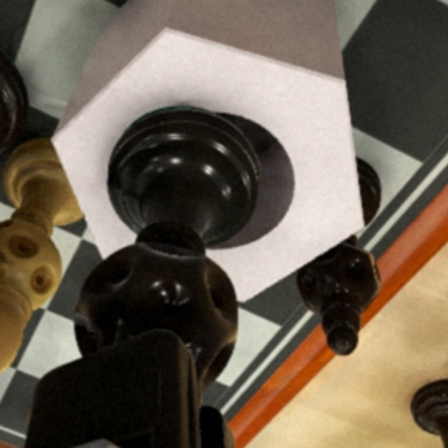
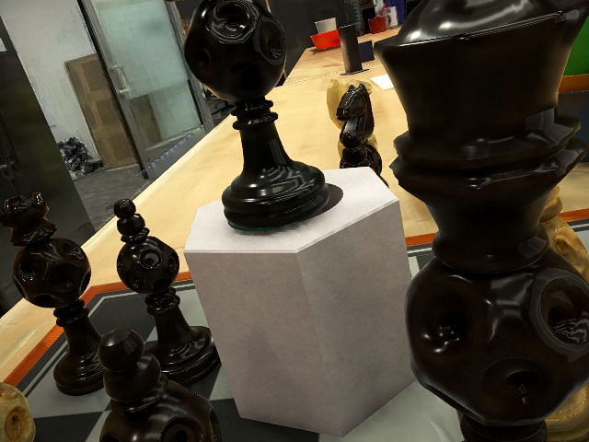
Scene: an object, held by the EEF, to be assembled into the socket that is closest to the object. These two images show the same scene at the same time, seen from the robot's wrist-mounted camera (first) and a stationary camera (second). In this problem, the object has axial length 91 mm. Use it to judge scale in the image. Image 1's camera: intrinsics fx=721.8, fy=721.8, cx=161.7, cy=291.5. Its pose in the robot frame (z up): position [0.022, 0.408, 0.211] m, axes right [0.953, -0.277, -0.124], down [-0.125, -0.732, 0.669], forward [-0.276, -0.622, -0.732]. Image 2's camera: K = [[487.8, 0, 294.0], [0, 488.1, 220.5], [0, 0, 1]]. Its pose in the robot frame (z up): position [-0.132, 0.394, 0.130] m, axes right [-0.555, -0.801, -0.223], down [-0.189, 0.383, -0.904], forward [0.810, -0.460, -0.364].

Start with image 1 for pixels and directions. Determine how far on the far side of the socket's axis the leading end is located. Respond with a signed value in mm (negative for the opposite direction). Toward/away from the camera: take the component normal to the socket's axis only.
-3.3
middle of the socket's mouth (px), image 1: [210, 185]
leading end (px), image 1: [183, 172]
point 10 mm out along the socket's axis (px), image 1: [206, 213]
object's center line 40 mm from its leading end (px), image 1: [161, 300]
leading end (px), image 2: [278, 207]
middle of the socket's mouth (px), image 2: [286, 203]
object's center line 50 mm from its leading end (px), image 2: [231, 30]
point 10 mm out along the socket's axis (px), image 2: [278, 173]
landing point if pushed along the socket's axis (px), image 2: [279, 212]
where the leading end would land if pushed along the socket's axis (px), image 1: [184, 168]
